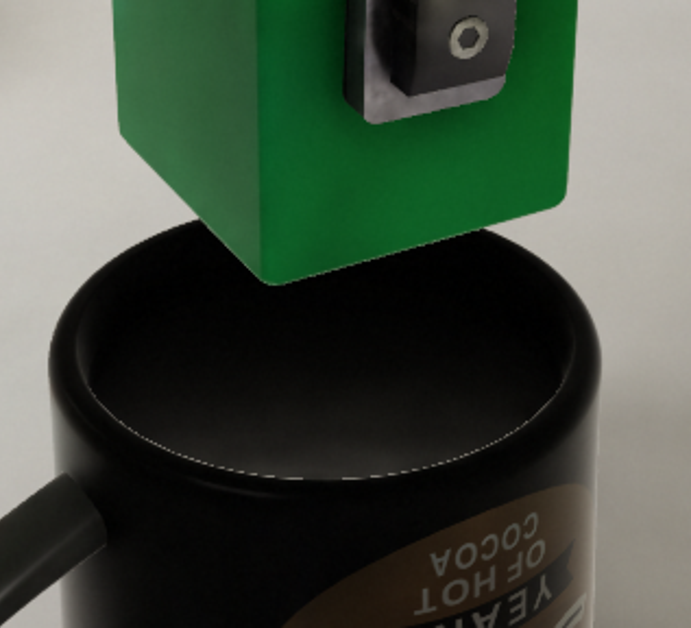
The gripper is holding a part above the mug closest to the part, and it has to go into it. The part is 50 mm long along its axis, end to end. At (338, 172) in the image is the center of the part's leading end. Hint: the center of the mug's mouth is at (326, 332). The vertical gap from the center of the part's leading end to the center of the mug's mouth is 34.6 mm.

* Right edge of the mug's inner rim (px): (573, 330)
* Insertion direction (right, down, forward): [-0.01, 0.84, 0.54]
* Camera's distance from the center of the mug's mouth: 41.1 cm
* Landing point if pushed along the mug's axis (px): (339, 368)
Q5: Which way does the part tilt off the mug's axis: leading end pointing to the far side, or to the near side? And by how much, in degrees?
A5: Far side, 0.3 deg
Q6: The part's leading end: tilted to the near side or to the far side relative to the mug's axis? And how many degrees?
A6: Far side, 0.3 deg
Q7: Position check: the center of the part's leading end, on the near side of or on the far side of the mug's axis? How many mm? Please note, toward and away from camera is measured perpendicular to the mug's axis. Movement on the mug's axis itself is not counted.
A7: Near side, 10.3 mm
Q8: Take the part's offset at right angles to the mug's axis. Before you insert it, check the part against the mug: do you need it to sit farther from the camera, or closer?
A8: Farther
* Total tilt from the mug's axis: 0.7 deg
